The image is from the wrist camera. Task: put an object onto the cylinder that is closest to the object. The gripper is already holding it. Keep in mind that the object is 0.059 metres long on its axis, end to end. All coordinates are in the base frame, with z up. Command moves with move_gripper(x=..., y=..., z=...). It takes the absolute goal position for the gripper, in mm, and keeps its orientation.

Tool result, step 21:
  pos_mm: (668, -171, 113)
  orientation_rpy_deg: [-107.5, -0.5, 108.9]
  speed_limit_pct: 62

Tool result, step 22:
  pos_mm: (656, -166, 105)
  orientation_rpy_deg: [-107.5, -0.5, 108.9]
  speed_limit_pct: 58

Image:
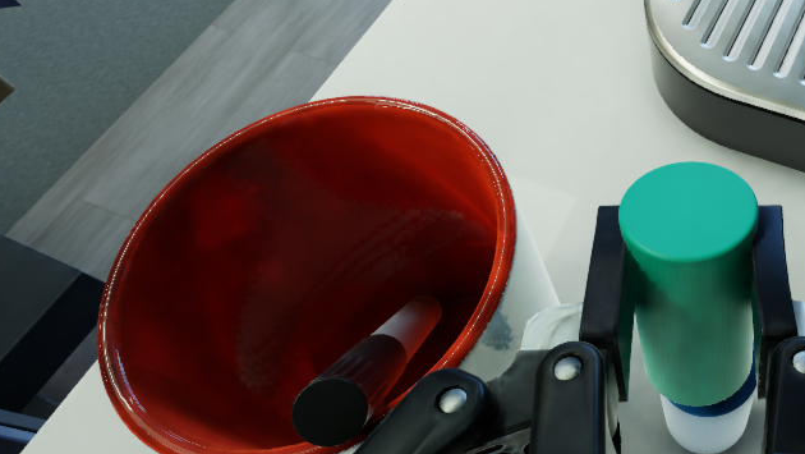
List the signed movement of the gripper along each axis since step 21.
(-12, 5, -8)
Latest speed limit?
58%
